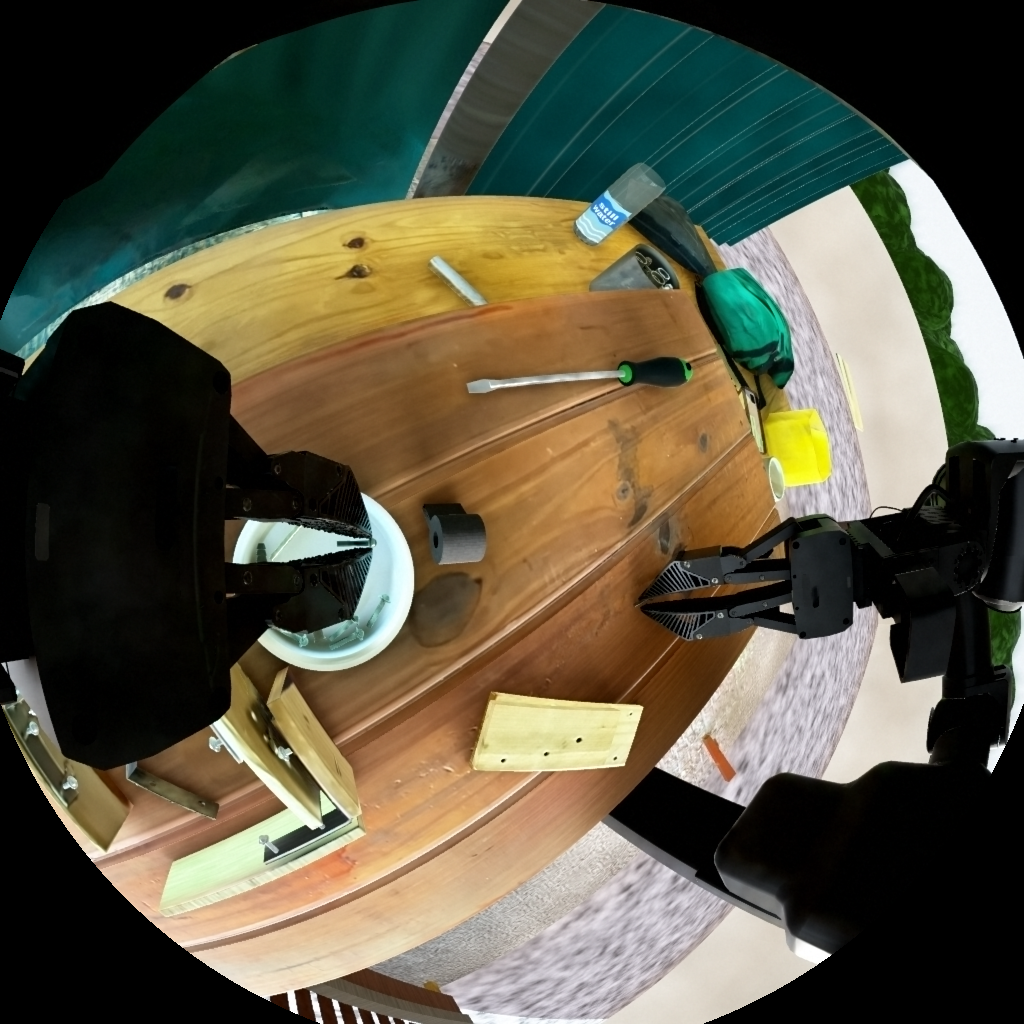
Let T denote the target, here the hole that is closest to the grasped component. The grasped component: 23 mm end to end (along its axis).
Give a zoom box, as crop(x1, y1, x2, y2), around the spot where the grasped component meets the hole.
crop(300, 480, 460, 640)
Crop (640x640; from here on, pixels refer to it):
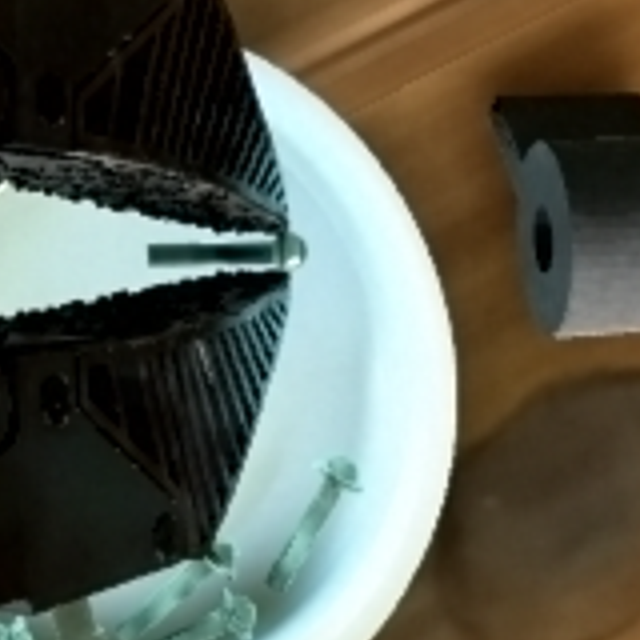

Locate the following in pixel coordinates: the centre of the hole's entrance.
(542,238)

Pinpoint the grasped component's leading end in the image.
(307,250)

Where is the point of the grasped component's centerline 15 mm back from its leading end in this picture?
(201,254)

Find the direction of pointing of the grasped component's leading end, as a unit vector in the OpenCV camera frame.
[0.97, -0.03, 0.26]

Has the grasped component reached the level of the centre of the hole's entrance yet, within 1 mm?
no

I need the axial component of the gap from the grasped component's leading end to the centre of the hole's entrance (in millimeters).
31.7

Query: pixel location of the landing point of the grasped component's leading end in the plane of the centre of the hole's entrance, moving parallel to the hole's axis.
(526,240)

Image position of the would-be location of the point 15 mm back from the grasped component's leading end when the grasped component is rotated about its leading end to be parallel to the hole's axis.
(200,255)

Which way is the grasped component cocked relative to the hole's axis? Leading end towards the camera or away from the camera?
towards

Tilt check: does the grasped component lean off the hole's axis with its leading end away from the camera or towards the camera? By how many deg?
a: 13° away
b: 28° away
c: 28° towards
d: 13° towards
d

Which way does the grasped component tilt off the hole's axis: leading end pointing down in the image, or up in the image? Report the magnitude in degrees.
1° down

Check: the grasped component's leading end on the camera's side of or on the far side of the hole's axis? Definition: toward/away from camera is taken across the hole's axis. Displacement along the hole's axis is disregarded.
far side

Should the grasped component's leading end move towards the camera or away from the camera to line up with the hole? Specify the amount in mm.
8.5 mm towards
